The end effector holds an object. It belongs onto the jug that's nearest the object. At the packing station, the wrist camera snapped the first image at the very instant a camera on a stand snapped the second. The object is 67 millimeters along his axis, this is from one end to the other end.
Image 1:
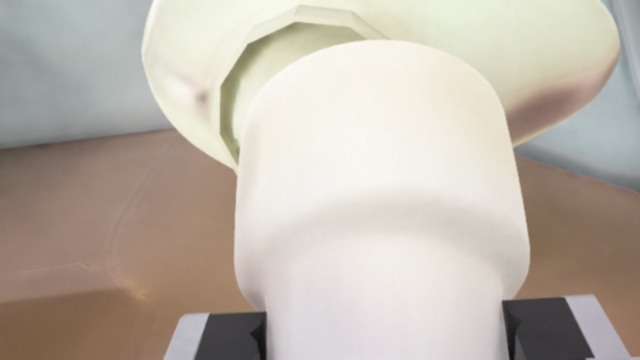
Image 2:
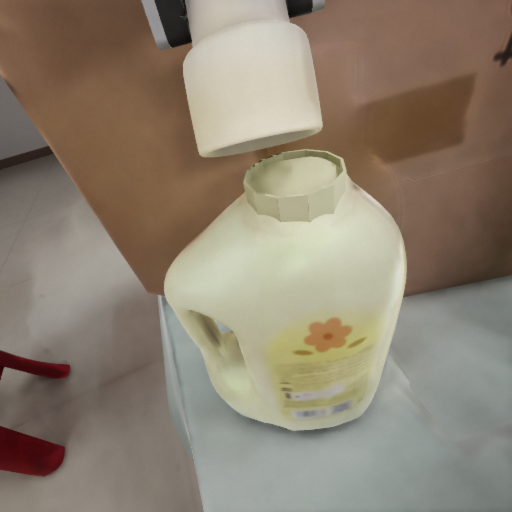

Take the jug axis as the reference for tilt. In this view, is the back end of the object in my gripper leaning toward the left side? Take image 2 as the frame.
Yes
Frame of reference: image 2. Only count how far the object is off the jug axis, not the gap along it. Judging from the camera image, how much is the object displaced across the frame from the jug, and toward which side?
14.0 mm toward the left
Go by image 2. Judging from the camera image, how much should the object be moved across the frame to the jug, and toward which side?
14.0 mm toward the right
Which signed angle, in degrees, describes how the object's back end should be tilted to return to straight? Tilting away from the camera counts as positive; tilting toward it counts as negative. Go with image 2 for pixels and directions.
-24.4°
